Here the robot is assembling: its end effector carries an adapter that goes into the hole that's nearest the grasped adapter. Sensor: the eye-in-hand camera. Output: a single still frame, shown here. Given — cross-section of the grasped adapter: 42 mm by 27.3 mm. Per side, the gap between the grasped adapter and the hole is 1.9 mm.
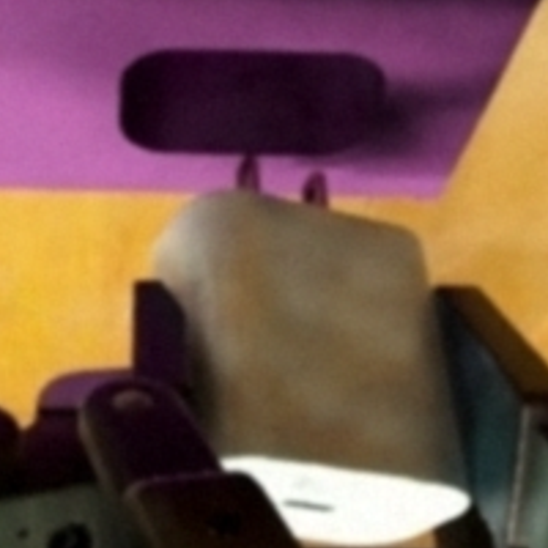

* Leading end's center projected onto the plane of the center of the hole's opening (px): [275, 111]
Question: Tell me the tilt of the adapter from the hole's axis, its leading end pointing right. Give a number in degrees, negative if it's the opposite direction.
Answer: 0
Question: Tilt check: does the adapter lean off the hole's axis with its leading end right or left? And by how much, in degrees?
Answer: 0 deg
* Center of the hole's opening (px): [248, 106]
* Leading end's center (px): [279, 168]
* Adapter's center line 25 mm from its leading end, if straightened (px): [290, 300]
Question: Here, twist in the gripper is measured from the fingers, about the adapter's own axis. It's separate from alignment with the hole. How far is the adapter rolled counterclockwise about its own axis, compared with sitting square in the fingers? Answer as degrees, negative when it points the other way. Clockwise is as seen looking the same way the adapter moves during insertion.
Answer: -20
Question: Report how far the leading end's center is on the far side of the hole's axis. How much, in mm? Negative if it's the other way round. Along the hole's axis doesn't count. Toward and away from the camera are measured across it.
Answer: 2
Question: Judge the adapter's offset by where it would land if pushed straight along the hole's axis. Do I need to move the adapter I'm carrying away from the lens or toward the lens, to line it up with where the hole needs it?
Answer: I need to move it toward the lens.
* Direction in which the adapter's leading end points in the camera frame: [0.02, -0.81, 0.59]
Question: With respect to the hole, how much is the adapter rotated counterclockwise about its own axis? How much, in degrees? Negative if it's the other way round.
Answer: -20
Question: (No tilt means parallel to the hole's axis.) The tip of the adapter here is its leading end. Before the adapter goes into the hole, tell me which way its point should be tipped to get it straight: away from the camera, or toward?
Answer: Toward
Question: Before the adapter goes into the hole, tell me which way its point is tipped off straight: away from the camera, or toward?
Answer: Away
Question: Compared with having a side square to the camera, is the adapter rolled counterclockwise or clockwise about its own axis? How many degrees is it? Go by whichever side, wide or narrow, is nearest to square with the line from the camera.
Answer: 30 deg clockwise
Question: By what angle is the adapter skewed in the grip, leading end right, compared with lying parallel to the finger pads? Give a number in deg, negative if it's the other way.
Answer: 1
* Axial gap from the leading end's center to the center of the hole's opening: 12 mm
